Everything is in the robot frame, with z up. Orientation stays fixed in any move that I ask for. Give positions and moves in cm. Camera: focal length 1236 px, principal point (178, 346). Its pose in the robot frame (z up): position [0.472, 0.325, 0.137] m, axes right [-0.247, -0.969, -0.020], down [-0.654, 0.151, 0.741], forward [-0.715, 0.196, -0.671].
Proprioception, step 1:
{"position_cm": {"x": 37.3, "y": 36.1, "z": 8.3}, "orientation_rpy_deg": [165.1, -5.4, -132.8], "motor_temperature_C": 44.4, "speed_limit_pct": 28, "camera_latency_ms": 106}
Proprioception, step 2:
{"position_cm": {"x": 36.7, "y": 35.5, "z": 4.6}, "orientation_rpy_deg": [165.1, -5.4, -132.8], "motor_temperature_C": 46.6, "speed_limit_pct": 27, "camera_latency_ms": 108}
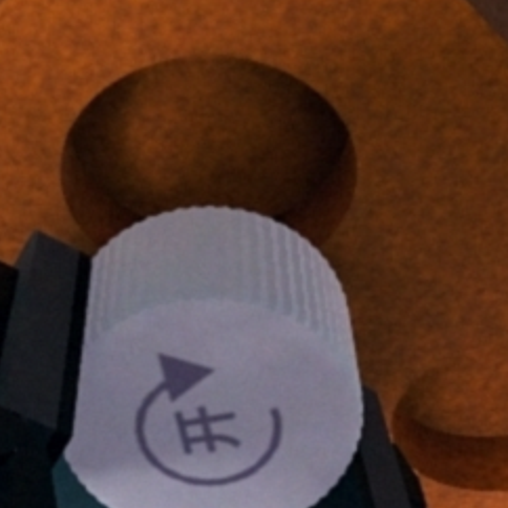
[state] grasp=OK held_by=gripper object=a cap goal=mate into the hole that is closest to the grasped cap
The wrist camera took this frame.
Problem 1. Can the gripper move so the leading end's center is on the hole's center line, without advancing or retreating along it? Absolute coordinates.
{"x": 37.1, "y": 35.4, "z": 4.6}
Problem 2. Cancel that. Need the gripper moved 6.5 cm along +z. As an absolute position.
{"x": 36.7, "y": 35.5, "z": 11.1}
